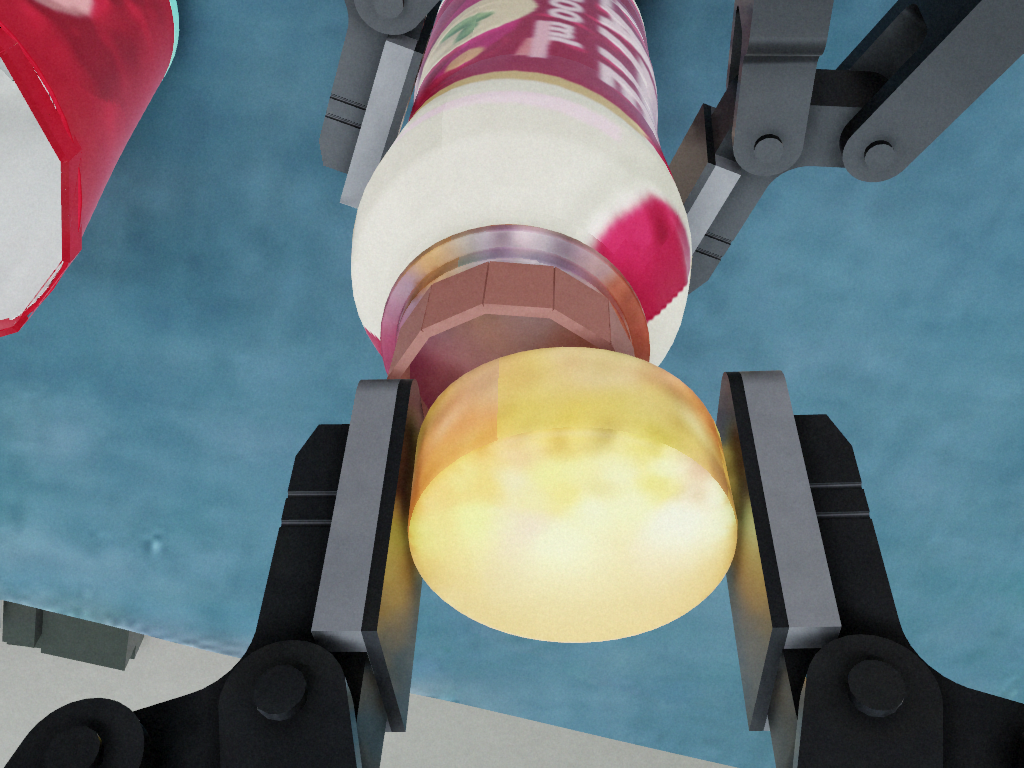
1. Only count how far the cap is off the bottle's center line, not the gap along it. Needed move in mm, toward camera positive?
3 mm

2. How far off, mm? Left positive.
-7 mm

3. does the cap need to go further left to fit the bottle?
yes

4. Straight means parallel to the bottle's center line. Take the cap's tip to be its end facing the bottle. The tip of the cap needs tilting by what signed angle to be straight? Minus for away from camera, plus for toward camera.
-7°
